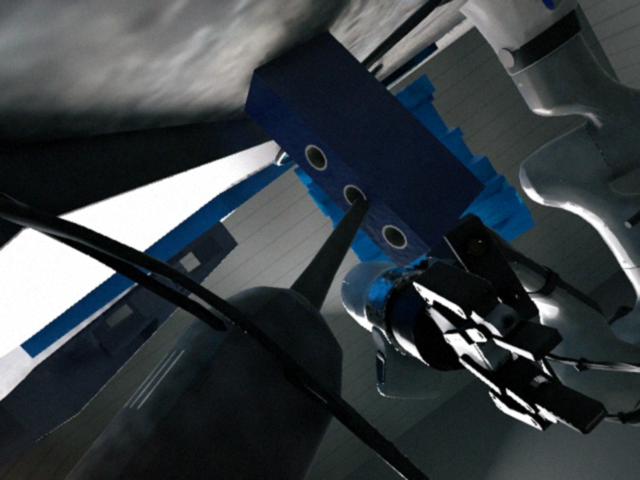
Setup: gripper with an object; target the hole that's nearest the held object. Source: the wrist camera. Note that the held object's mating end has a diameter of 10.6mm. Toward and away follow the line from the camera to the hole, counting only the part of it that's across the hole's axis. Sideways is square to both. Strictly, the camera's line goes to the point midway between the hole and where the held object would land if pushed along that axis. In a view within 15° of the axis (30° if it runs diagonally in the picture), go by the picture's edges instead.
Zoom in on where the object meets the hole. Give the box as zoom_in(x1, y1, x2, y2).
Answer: zoom_in(300, 170, 410, 280)
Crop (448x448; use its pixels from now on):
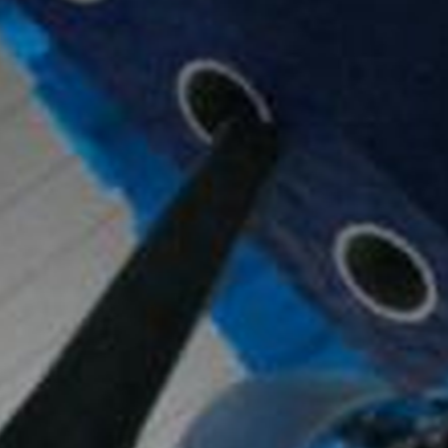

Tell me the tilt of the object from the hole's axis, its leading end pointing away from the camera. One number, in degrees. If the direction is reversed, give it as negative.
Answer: +9

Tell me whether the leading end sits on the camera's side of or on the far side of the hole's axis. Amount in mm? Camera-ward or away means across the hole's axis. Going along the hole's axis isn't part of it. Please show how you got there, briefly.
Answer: Leading end at [252, 140], hole at [223, 110]
Gap along the axis ≈ 3.6 mm
Pushed straight in, it lands at [271, 123]
Its miss has a component of 27.0 px towards the camera
Scale that way ≈ 5.45 px/mm
Offset = 27.0 / 5.45 = 5.0 mm
Final answer: camera's side, 5.0 mm
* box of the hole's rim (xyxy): [185, 68, 263, 151]
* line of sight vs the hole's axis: 53 degrees
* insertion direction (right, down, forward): [0.64, -0.59, 0.49]
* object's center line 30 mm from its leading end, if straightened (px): [78, 300]
